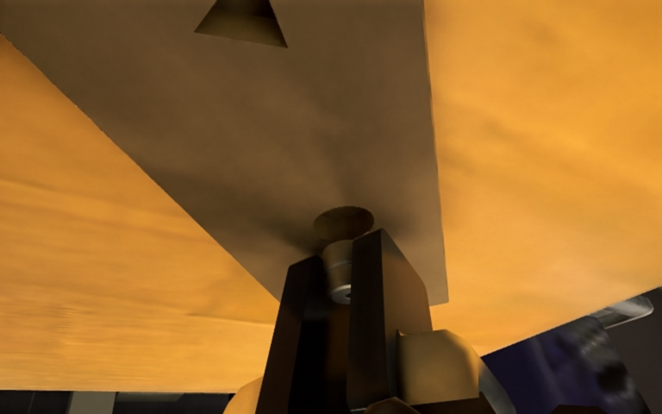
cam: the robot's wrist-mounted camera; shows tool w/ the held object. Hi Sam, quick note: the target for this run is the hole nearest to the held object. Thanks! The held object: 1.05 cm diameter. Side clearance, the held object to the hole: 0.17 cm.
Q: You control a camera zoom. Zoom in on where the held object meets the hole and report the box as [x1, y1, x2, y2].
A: [260, 170, 400, 310]
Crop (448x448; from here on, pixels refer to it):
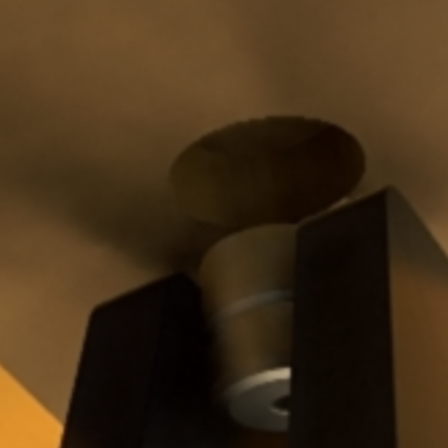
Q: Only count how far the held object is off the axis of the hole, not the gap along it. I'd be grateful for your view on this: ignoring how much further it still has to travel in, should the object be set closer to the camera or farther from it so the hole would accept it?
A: closer
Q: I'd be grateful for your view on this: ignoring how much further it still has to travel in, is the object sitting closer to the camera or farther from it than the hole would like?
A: farther
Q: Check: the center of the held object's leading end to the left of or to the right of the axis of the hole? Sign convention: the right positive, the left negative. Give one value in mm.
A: -0.4
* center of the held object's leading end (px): (273, 260)
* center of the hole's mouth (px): (266, 175)
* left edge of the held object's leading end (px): (199, 270)
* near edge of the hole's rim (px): (258, 118)
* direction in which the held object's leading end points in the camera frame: [-0.09, -0.80, 0.59]
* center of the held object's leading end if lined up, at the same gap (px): (274, 223)
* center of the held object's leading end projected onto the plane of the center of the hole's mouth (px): (266, 213)
